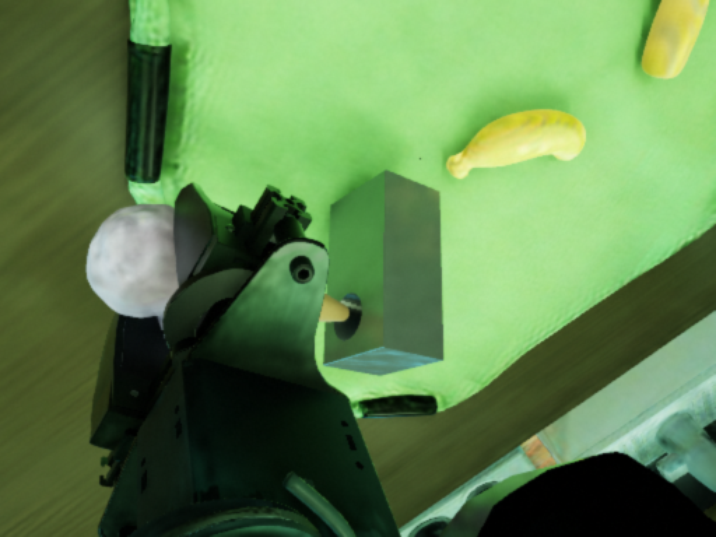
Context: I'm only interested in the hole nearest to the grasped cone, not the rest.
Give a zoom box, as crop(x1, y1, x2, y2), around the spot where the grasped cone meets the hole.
crop(260, 250, 400, 390)
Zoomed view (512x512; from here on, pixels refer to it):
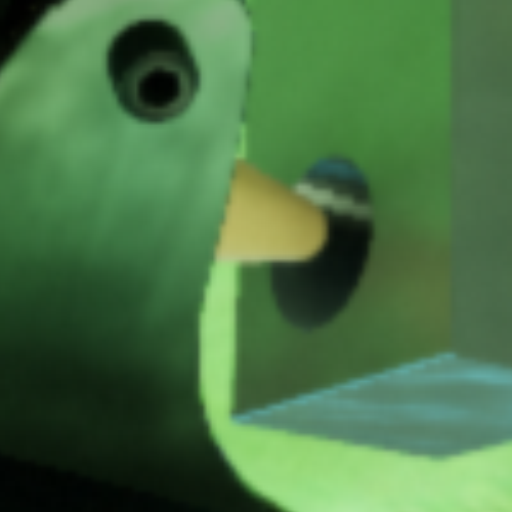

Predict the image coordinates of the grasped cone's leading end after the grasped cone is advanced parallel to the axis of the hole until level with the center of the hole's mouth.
(340,240)

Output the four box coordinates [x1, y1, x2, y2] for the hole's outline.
[270, 155, 372, 330]

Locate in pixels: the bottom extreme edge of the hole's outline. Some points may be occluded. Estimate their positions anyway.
(299,329)

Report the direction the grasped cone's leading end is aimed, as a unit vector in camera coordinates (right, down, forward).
[0.78, 0.25, 0.58]

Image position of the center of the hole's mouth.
(319,242)

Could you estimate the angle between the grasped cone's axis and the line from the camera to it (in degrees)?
54.5

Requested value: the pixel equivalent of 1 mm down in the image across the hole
9.8

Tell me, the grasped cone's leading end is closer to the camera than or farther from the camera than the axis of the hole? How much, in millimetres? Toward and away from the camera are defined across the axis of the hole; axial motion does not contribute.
3.6 mm closer

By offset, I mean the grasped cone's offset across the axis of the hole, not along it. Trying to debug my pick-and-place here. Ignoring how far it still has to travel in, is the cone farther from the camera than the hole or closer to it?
Closer

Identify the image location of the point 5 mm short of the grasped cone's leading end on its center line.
(280,224)
